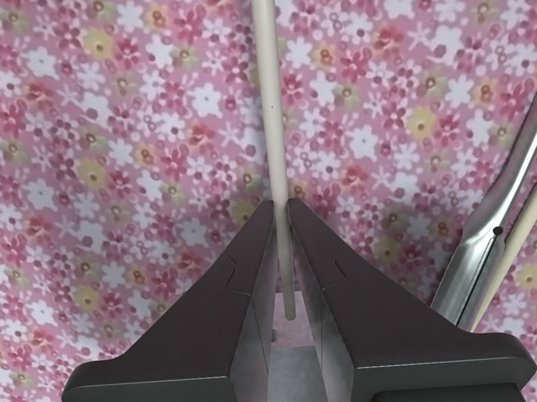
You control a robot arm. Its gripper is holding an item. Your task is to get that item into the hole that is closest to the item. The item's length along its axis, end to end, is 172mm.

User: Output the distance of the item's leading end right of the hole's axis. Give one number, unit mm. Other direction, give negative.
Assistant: 10.0
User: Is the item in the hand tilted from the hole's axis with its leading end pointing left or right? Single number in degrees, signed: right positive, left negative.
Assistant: -1
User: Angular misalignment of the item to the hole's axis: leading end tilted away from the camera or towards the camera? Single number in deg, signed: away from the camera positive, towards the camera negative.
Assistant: 12
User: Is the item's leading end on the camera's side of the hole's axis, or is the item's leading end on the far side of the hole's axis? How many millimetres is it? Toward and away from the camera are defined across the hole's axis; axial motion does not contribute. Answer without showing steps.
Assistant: 3.0 mm to the camera's side
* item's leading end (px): [290, 317]
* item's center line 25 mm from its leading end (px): [286, 267]
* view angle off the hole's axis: 54 degrees
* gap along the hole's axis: 9.5 mm
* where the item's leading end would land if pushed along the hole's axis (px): [293, 337]
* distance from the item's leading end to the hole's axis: 10.4 mm
